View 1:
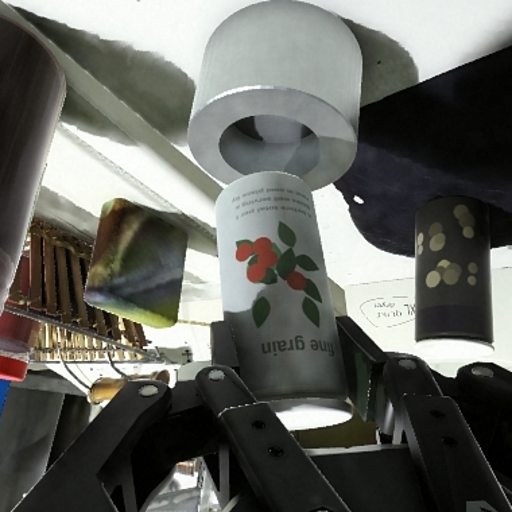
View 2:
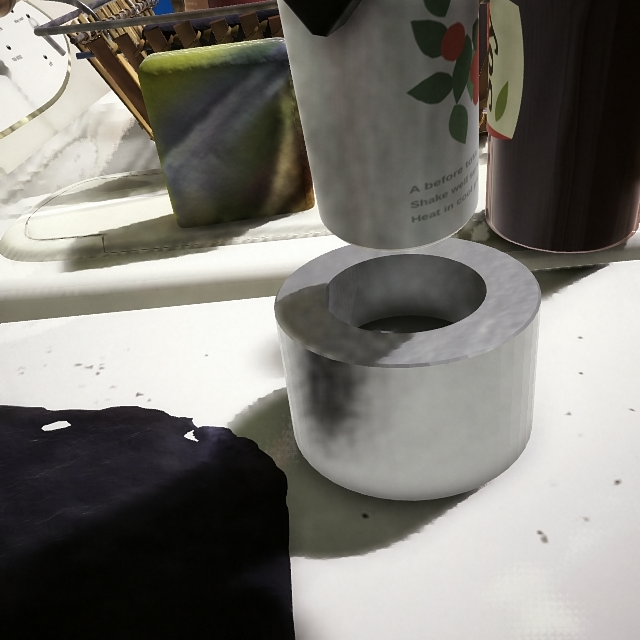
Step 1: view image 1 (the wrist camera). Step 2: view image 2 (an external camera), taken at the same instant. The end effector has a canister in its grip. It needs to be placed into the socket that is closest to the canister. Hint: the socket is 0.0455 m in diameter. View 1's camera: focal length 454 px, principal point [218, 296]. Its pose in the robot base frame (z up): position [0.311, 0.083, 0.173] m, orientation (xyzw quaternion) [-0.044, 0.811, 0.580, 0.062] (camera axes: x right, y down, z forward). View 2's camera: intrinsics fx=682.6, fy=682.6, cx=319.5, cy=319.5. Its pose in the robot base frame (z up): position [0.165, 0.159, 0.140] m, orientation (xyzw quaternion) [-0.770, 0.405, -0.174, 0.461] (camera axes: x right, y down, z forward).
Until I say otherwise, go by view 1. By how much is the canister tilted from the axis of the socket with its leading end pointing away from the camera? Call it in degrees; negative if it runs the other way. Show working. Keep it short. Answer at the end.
If it were straight, the canister would be seen about 59° from end-on
It's seen about 54° from end-on
Its back end leans 59 - 54 = 5° toward the camera, so its leading end points away from the camera
=> +5
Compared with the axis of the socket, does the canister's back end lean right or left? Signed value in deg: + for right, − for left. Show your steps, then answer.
Leading end at [263, 201]
50 mm back along its center line: [274, 309]
If it were straight, that would be at [247, 312]
The difference has a component of 26.2 px right
At about 2.61 px/mm, that's 26.2 / 2.61 = 10.0 mm
Its back end leans asin(10.0 / 50) = 12° that way, so its leading end points left
=> +12
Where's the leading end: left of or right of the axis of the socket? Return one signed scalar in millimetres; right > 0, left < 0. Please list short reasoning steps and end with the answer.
Leading end at [263, 201], socket at [269, 151]
Gap along the axis ≈ 25.1 mm
Pushed straight in, it lands at [269, 152]
Its miss has a component of 0.5 px right
Scale that way ≈ 2.26 px/mm
Offset = 0.5 / 2.26 = 0.2 mm
=> +0.2
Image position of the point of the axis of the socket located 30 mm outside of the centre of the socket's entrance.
[261, 210]
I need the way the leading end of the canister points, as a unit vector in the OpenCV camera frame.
[-0.05, -0.91, 0.41]
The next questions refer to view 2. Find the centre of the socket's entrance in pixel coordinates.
[403, 289]
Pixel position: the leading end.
[397, 206]
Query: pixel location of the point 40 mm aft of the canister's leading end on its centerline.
[385, 58]
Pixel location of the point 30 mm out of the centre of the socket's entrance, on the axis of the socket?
[398, 188]
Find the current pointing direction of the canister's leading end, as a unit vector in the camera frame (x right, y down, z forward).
[0.15, 0.71, 0.68]
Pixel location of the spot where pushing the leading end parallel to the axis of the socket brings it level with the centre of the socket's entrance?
[402, 289]
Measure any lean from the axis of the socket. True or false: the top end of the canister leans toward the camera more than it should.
True
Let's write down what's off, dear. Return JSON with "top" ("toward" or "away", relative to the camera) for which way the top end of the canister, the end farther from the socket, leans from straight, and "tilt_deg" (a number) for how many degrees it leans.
{"top": "toward", "tilt_deg": 13}
